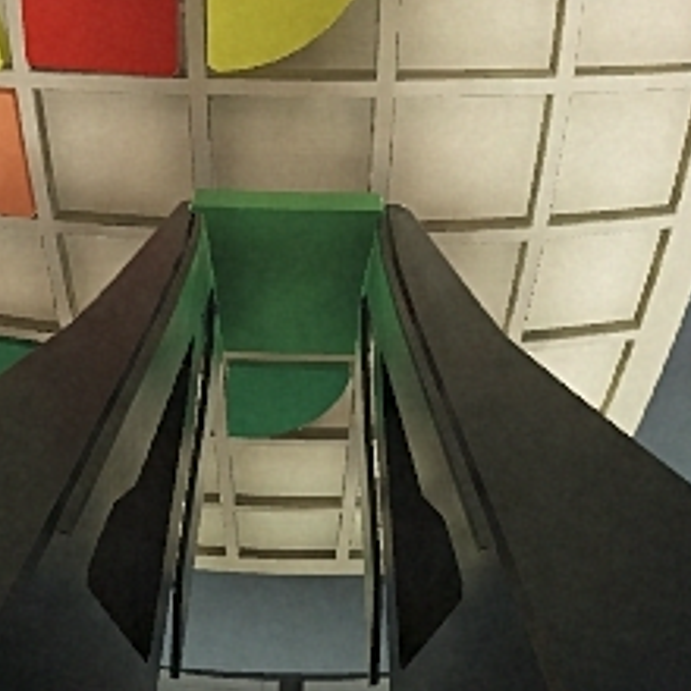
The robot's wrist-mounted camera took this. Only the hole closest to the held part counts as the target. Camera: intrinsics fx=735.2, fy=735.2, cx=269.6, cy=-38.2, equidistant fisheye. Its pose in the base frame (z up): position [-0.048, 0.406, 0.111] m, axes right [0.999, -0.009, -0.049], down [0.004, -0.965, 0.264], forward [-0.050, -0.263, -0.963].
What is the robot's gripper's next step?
Tilt the held part's tail end 4° farther from the camera, pivoting on its leading end. Shift the held part 2.4 mm closer to the camera. Then push it straight in.
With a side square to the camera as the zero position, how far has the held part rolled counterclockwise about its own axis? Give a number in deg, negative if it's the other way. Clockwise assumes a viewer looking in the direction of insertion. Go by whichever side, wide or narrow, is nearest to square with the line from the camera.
0
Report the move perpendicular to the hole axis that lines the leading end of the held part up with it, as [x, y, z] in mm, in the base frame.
[0.2, 2.4, 0.0]
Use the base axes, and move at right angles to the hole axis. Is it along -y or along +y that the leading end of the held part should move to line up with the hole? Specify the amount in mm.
2.4 mm +y
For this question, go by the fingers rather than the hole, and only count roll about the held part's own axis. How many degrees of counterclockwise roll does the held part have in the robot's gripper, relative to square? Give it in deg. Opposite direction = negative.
-1
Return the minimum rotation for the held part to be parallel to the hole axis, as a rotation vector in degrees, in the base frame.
[4, -1, 0]
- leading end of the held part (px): (285, 266)
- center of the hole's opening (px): (291, 168)
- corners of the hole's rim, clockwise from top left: (207, 95), (375, 97), (367, 232), (214, 230)
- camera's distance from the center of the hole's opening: 12.3 cm
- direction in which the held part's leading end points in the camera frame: [0.04, -0.20, 0.98]
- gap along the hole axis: 23.0 mm
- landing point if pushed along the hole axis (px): (290, 180)
